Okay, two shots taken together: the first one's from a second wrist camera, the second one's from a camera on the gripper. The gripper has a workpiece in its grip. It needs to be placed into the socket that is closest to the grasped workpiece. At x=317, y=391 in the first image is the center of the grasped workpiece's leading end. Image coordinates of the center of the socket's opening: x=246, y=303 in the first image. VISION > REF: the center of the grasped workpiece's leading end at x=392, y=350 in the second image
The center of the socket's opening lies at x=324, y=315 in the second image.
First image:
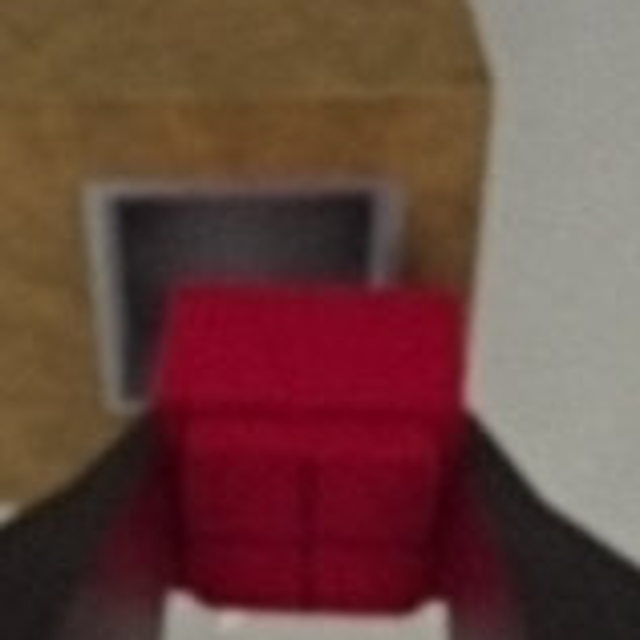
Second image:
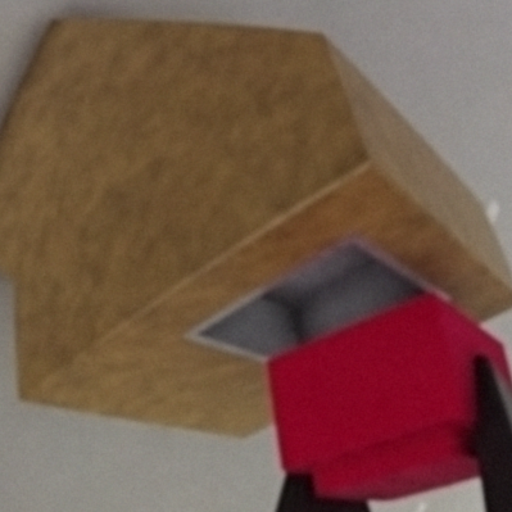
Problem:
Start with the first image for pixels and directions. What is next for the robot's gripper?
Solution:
Tilt the workpiece's back end 5 degrees right and 2 degrees to the far side, pivoting on its leading end. Move the workpiece 7.9 mm left and 6.1 mm to the near side. Then push it straight in.
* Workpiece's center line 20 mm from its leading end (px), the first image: x=309, y=515
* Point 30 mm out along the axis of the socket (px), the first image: x=250, y=488
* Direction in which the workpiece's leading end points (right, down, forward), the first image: [0.06, -0.48, 0.88]
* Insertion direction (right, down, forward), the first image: [-0.04, -0.50, 0.86]
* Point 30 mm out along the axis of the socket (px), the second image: x=369, y=474
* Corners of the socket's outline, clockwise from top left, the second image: x=196, y=334, x=351, y=241, x=439, y=300, x=305, y=368
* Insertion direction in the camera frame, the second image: [-0.28, -0.89, 0.35]
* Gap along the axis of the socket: 9.5 mm
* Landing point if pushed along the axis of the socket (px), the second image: x=377, y=304
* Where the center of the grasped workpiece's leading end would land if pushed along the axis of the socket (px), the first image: x=313, y=337
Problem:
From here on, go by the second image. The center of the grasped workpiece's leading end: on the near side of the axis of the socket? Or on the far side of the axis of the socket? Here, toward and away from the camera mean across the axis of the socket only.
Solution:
Far side
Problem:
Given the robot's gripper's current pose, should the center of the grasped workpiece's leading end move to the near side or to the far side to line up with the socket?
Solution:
Near side
